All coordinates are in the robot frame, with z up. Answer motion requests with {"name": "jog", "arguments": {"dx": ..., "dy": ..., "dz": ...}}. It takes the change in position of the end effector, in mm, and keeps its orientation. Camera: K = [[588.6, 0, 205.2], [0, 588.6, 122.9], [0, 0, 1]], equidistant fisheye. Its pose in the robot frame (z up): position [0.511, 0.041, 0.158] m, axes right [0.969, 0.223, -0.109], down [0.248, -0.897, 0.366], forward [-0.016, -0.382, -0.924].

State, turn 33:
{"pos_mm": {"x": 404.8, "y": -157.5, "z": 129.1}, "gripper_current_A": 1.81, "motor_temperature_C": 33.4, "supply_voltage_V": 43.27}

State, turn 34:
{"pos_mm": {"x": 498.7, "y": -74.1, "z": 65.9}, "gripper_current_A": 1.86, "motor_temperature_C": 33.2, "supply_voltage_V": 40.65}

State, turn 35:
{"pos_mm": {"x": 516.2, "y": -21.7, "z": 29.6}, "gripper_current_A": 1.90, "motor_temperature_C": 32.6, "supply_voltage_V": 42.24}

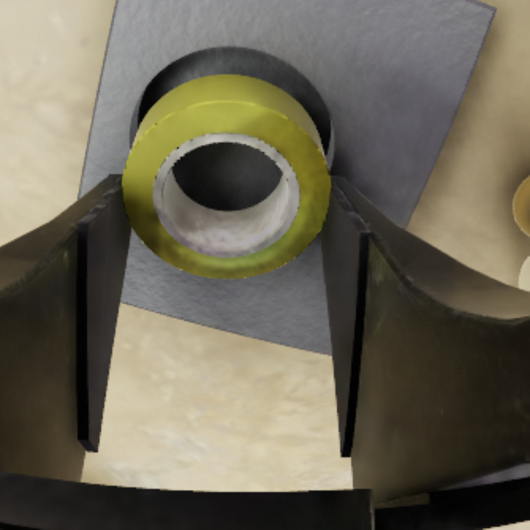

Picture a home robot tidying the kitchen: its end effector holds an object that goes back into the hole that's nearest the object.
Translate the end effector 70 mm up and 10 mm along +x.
{"name": "jog", "arguments": {"dx": 10.0, "dy": 0.0, "dz": 70.0}}
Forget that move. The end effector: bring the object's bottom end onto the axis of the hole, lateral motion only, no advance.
{"name": "jog", "arguments": {"dx": -0.2, "dy": 3.4, "dz": 0.0}}
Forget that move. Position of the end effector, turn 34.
{"x": 498.7, "y": -74.1, "z": 65.9}
